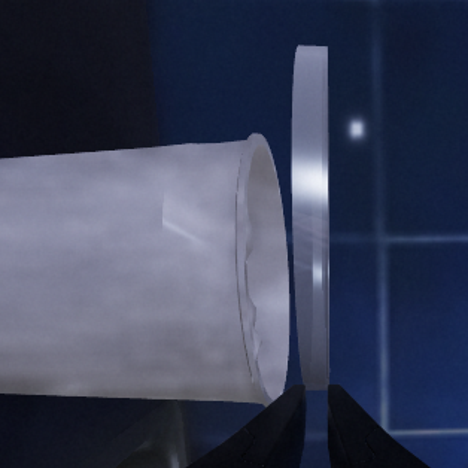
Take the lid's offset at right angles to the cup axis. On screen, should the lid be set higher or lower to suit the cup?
lower
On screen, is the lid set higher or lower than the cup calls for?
higher
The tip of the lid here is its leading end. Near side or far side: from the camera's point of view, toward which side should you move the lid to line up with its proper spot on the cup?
Far side
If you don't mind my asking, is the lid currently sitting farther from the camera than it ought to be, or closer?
closer
